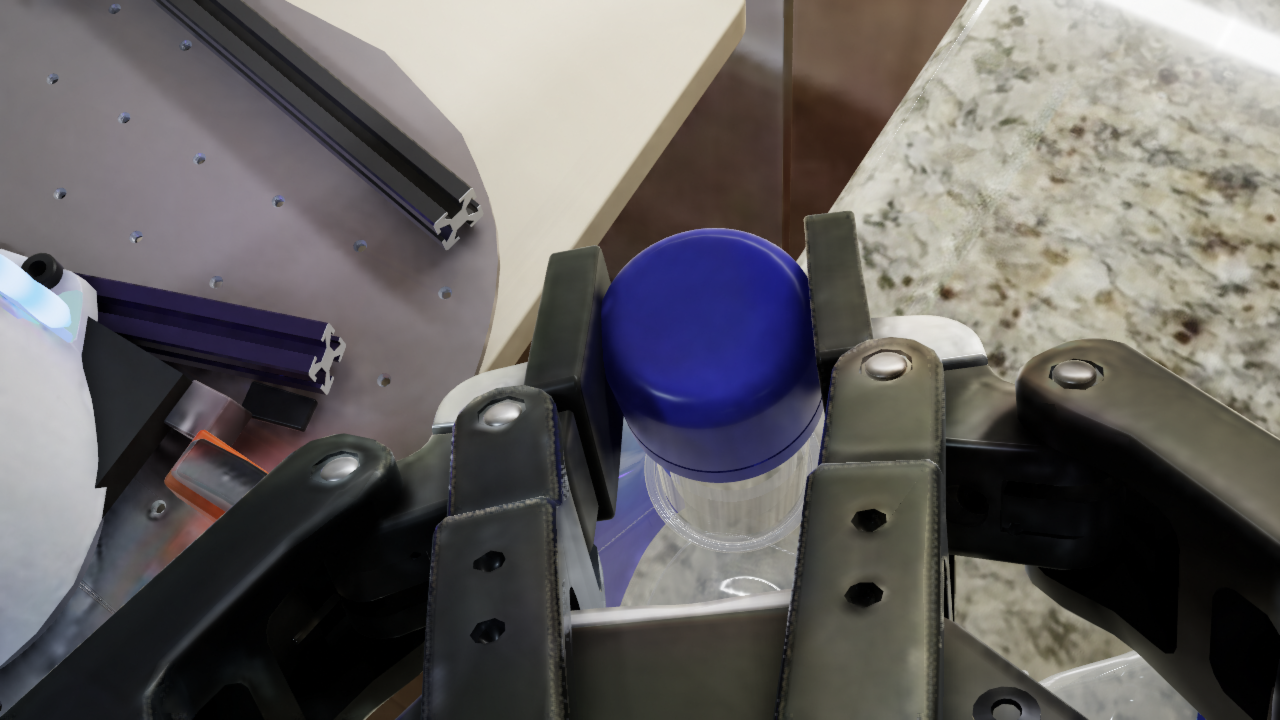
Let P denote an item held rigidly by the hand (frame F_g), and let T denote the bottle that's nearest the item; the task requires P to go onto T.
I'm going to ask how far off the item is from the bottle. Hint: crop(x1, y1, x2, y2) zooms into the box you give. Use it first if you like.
crop(520, 220, 860, 560)
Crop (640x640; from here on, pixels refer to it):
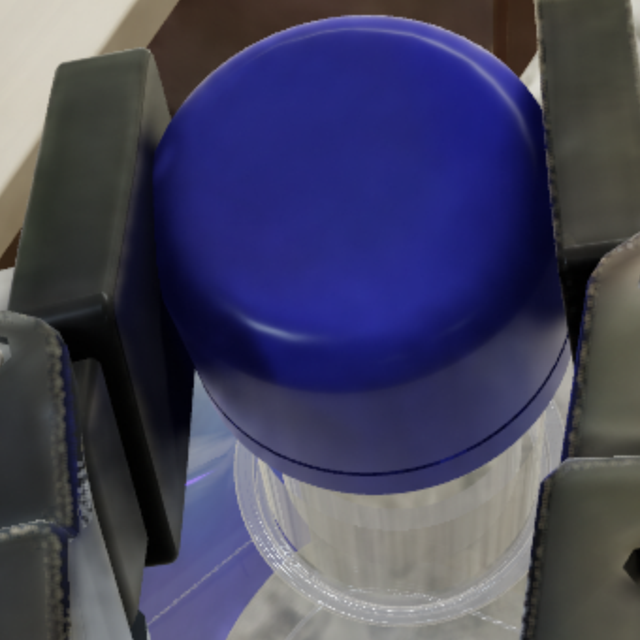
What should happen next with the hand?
Swing the item's tail end 4.4° right and 6.0° towards the camera, pivoting on its bottom. Then guide it straight on.
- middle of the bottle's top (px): (394, 384)
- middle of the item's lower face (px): (383, 318)
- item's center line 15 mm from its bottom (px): (357, 225)
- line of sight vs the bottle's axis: 20.0°
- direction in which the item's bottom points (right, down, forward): [0.18, 0.47, 0.86]
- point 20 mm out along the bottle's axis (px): (385, 294)
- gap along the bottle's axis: 0.0144 m
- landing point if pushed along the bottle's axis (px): (390, 381)
